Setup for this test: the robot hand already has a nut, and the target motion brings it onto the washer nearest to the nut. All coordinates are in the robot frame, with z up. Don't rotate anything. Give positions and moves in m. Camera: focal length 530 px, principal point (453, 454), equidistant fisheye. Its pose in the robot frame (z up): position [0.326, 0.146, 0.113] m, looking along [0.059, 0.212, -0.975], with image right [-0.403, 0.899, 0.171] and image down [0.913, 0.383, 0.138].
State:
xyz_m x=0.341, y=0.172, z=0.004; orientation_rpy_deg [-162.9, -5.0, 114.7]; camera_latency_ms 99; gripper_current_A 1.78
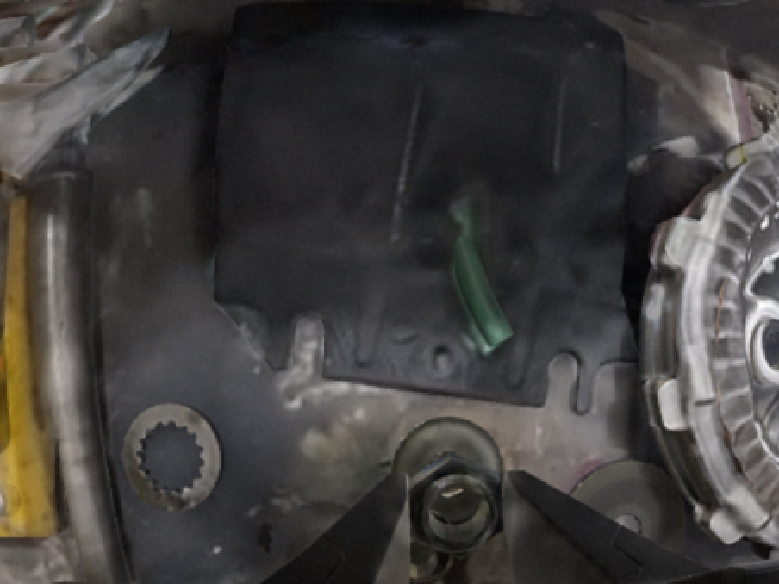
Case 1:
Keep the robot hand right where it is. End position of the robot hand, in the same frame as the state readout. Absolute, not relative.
x=0.341, y=0.172, z=0.004
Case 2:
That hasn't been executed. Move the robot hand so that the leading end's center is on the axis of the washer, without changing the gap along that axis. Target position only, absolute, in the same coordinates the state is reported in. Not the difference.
x=0.338, y=0.172, z=0.004
